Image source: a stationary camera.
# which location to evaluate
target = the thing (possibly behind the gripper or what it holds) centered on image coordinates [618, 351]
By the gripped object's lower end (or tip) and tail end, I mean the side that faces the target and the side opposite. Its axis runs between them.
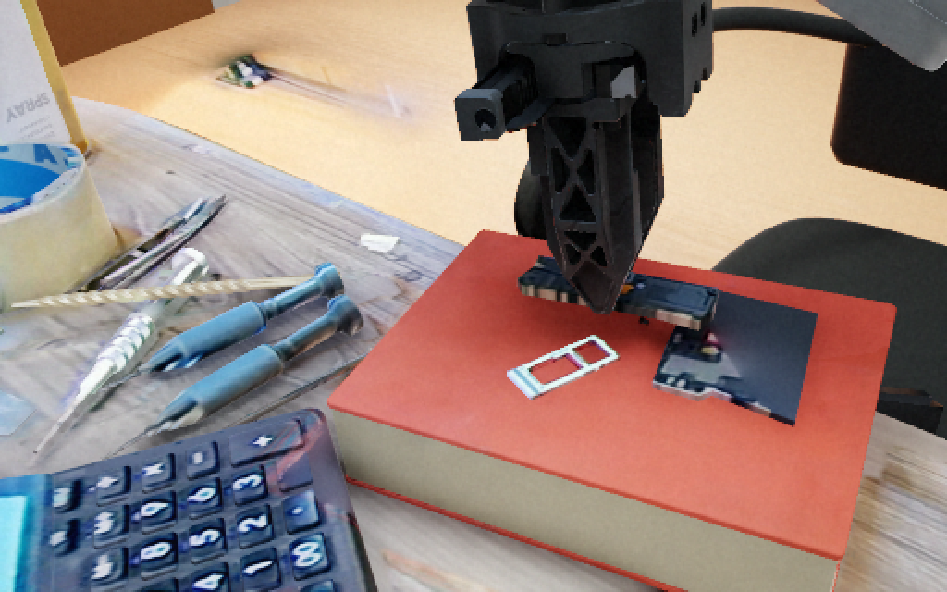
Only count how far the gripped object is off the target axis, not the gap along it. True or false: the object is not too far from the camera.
False
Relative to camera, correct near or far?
Near
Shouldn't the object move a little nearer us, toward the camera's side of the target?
Yes
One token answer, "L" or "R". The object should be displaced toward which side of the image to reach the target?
R
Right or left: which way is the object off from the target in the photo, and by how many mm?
Left, 1.2 mm
